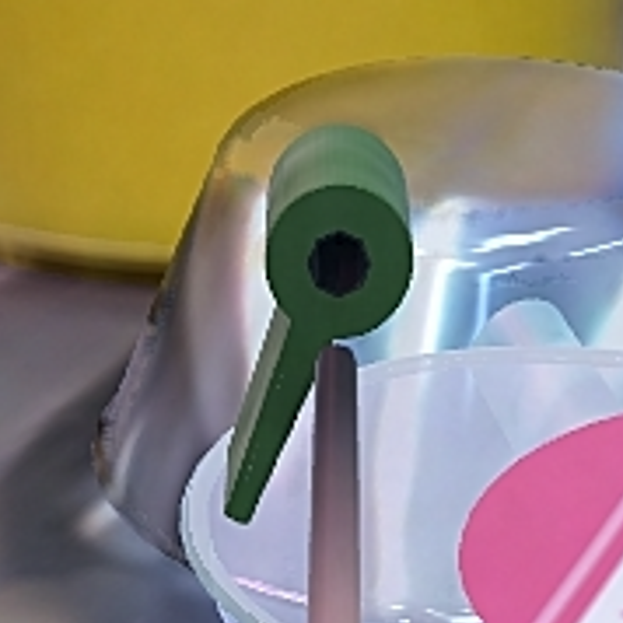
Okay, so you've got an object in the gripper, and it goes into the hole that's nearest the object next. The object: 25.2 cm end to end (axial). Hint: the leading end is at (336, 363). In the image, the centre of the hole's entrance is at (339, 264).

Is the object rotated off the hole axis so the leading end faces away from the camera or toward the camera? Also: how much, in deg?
Toward, 5°
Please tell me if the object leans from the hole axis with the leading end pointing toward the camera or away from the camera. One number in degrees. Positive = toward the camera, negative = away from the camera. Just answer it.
+5
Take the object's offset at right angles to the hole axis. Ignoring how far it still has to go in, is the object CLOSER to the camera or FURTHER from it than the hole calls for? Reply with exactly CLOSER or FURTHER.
FURTHER
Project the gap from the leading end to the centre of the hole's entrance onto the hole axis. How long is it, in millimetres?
13.8 mm
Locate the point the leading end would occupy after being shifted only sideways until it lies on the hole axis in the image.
(340, 313)
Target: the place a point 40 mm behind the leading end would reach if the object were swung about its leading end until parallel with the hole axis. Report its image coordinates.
(340, 537)
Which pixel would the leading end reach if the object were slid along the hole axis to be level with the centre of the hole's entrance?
(335, 313)
